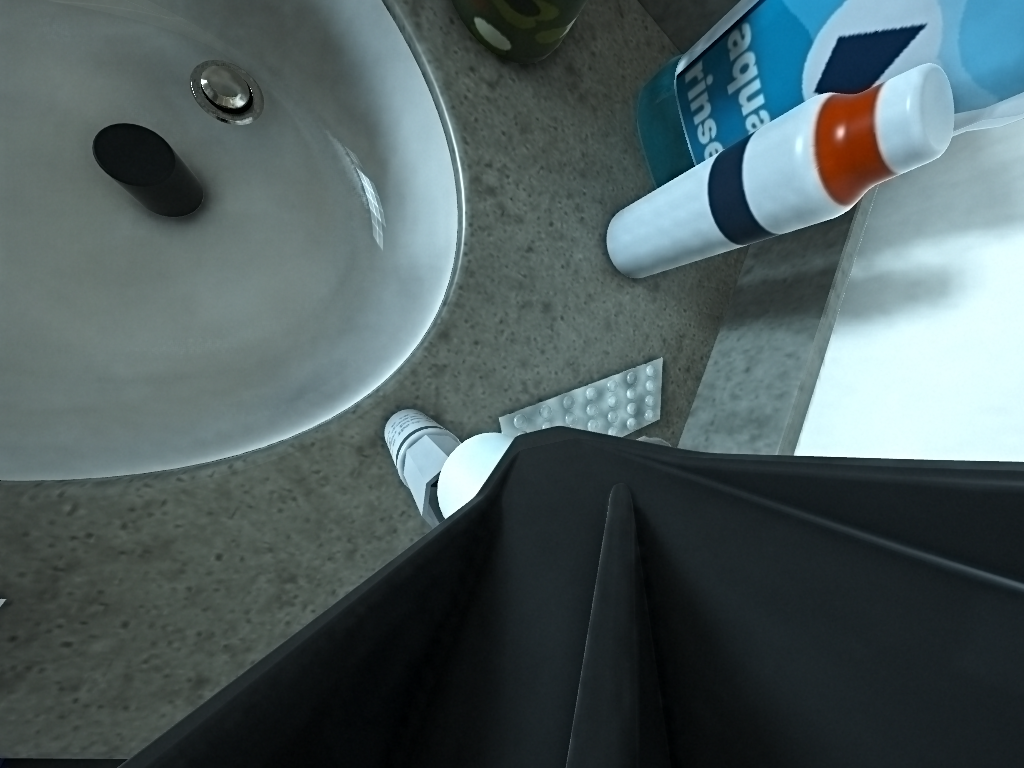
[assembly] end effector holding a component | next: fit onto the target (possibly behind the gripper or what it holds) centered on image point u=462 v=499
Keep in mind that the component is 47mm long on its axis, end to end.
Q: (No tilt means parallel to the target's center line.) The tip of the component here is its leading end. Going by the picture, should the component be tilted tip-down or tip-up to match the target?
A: tip-down
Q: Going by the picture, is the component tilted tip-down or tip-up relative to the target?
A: tip-up
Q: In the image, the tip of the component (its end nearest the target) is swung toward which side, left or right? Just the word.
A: left
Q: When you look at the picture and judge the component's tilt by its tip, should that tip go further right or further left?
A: The tip should go further right.
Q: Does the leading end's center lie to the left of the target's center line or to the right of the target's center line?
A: right
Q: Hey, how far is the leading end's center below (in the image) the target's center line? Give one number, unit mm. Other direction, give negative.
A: -6
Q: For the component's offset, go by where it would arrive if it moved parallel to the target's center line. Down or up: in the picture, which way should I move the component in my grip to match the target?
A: down
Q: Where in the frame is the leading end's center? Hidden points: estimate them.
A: (484, 480)
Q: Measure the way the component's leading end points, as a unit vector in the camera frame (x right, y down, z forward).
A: [-0.49, -0.10, 0.86]
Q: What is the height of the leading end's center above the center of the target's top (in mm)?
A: 4
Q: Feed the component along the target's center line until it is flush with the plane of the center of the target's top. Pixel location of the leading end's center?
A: (479, 476)
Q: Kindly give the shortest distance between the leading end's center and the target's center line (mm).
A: 8
